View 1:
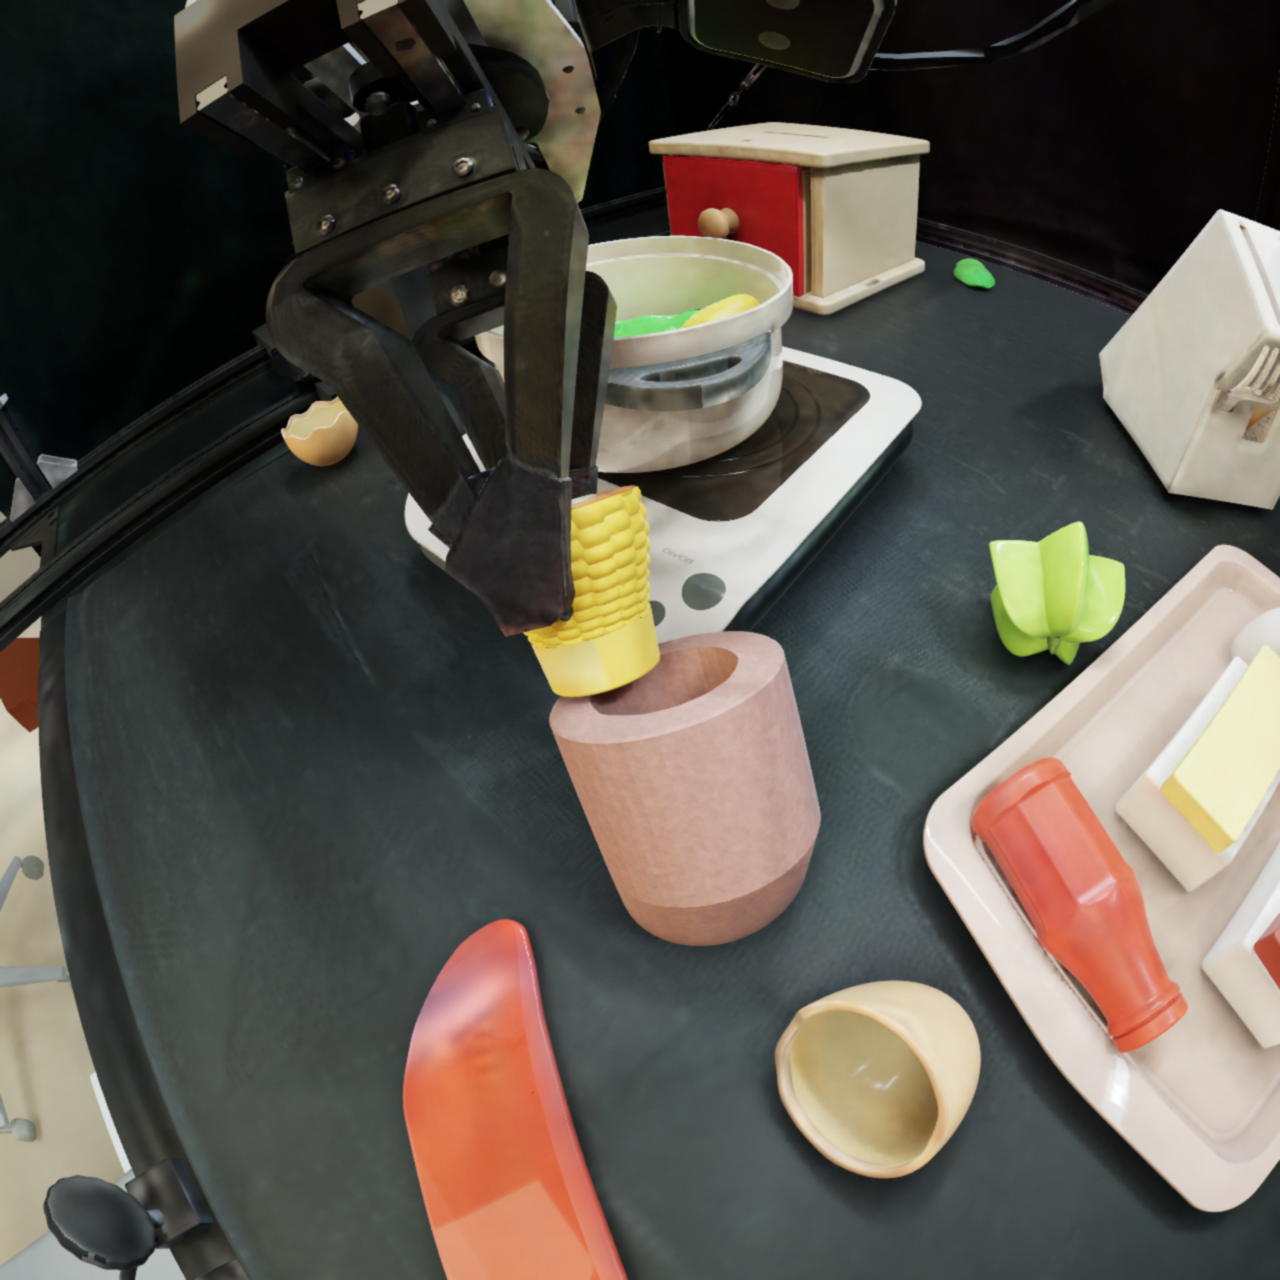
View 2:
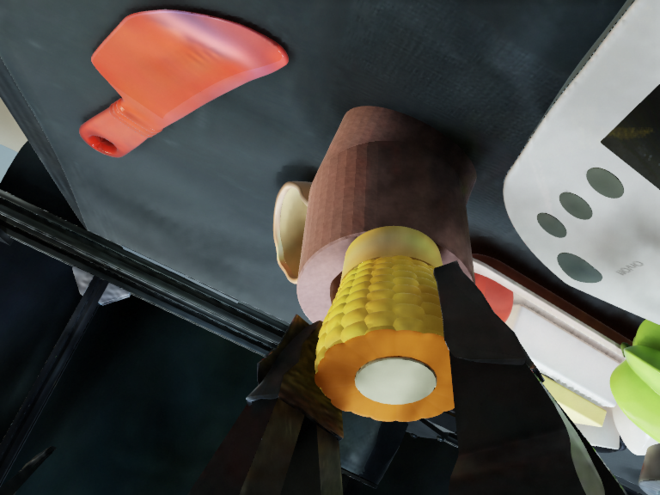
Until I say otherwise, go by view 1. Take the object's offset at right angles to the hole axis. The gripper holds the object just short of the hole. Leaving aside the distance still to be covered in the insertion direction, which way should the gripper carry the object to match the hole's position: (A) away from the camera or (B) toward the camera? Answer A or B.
B
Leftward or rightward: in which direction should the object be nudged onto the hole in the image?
Rightward
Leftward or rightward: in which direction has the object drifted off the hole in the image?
Leftward
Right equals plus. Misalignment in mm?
-12 mm
